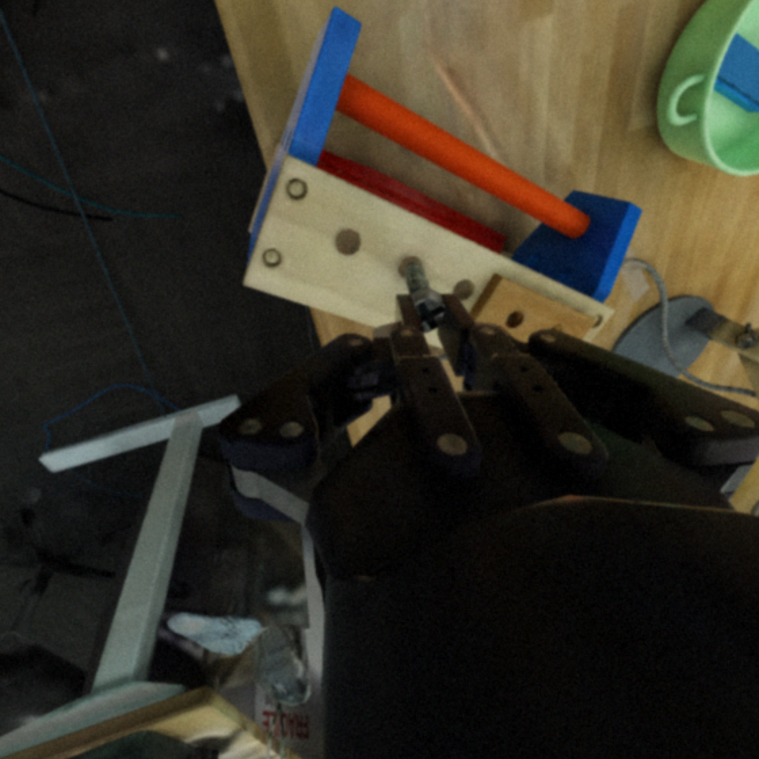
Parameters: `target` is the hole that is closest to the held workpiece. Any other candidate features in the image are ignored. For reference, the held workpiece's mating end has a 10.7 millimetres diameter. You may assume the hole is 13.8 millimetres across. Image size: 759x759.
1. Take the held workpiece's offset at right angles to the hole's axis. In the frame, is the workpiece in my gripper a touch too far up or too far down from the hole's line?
up
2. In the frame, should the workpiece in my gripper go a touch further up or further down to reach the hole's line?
down
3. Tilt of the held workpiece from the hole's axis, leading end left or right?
Right
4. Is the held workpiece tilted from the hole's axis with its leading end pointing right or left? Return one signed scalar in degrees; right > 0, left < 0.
12
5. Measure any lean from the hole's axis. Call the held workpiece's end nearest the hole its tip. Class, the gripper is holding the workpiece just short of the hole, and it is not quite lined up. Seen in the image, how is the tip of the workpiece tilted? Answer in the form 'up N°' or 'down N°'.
up 5°
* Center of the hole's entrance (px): (410, 268)
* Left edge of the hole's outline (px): (399, 268)
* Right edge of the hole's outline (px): (422, 267)
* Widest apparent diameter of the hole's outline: 25 px
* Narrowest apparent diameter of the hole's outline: 21 px
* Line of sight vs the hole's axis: 29°
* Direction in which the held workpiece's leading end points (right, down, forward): [0.00, -0.57, 0.82]
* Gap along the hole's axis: 4.7 mm
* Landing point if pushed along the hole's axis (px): (409, 264)
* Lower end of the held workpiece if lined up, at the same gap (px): (413, 270)
